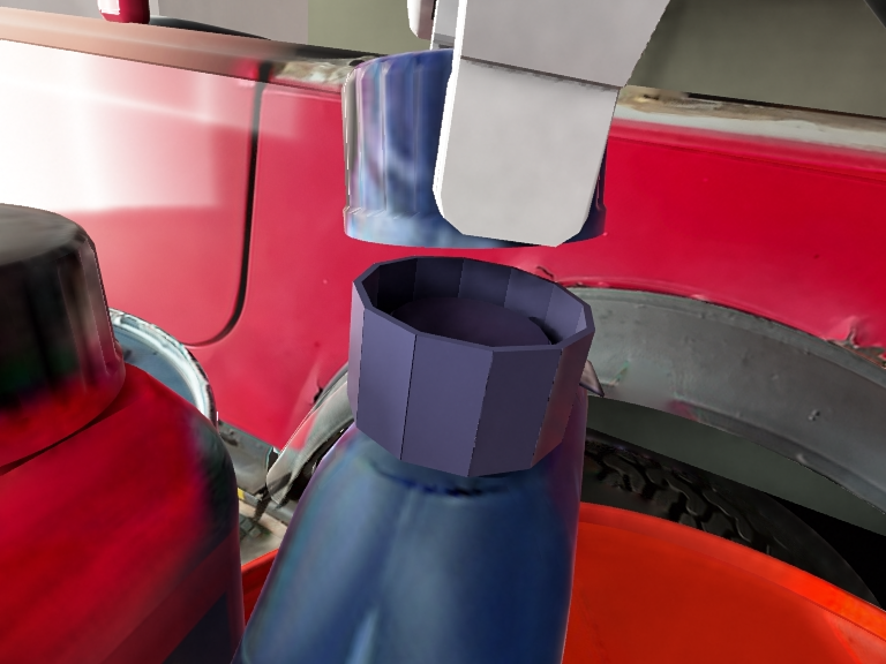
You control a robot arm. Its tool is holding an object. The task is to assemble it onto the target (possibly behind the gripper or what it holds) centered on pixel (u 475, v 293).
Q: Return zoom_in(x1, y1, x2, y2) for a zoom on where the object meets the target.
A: zoom_in(200, 50, 720, 570)
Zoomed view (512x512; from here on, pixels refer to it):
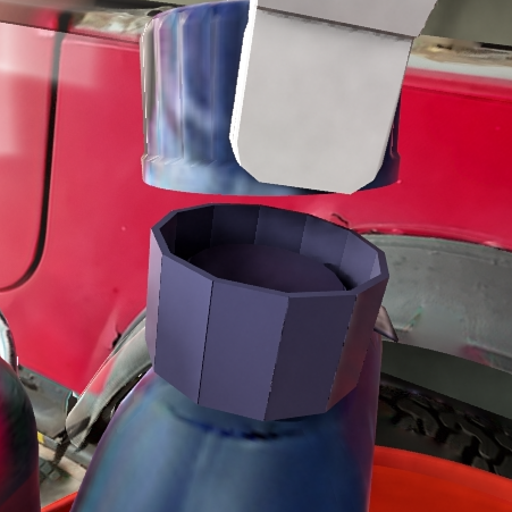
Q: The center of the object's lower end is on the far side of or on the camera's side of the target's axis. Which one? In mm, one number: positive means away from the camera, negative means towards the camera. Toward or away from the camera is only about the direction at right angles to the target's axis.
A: +13
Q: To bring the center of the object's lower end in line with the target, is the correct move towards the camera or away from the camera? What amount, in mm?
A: towards, 13 mm
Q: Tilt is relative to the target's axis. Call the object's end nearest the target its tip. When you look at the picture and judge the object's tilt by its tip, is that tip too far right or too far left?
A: The tip is too far right.
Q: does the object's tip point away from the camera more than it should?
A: no
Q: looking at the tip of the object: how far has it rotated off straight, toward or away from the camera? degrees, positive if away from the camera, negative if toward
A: -6°
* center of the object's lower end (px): [268, 175]
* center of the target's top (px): [271, 240]
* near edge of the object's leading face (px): [260, 195]
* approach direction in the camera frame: [-0.13, 0.89, 0.43]
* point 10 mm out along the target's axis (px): [280, 186]
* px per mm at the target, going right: 5.6
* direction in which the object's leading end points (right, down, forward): [0.01, 0.94, 0.33]
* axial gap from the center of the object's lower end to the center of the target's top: 9 mm
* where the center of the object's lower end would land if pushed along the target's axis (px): [262, 216]
